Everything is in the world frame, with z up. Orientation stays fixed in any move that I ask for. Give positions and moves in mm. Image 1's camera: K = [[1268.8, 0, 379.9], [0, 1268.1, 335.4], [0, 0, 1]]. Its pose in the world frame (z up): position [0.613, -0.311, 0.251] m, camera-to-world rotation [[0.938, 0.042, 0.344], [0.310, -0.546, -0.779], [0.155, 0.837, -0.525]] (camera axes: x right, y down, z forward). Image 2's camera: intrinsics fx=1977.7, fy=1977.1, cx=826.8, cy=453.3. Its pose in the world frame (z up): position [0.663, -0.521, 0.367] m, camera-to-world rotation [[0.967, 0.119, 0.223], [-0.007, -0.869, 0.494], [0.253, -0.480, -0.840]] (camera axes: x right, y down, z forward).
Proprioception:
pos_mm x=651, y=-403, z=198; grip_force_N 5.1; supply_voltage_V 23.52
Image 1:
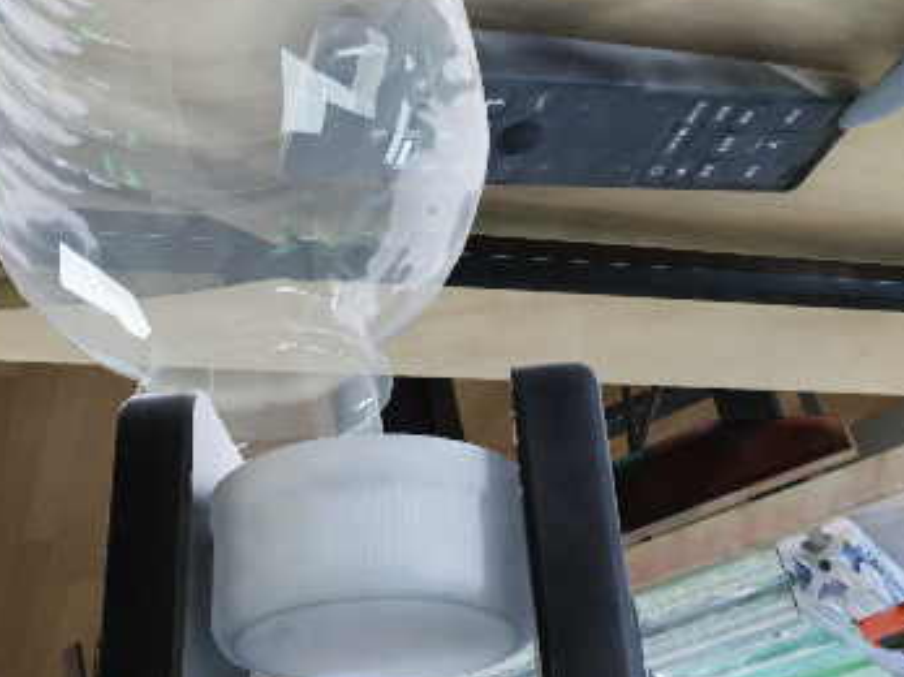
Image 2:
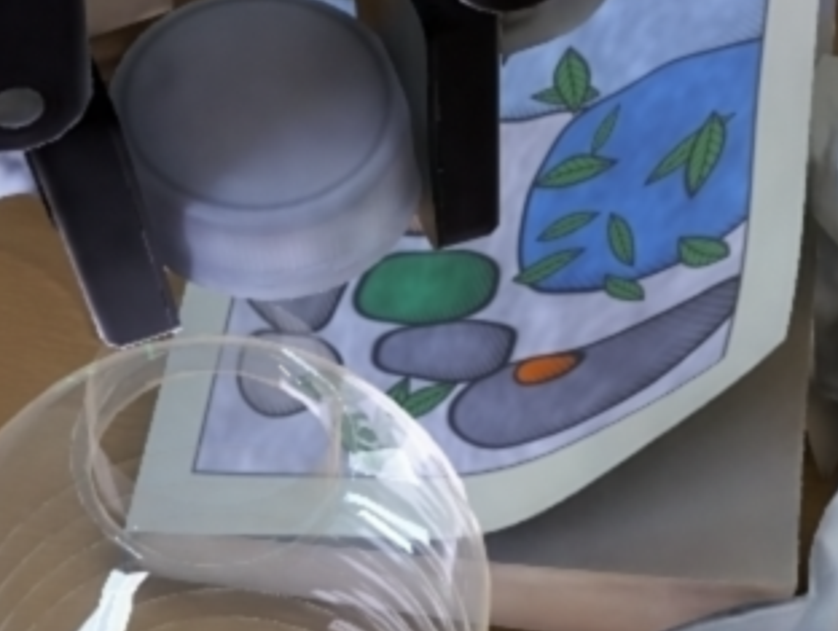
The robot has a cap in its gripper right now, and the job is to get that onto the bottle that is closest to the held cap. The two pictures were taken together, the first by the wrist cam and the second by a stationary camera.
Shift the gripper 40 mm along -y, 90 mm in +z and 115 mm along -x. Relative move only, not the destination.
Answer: x=-115, y=-40, z=90
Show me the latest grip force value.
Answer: 5.1 N
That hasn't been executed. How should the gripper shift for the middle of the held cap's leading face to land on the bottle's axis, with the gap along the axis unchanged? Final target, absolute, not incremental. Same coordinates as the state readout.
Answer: x=648, y=-422, z=198
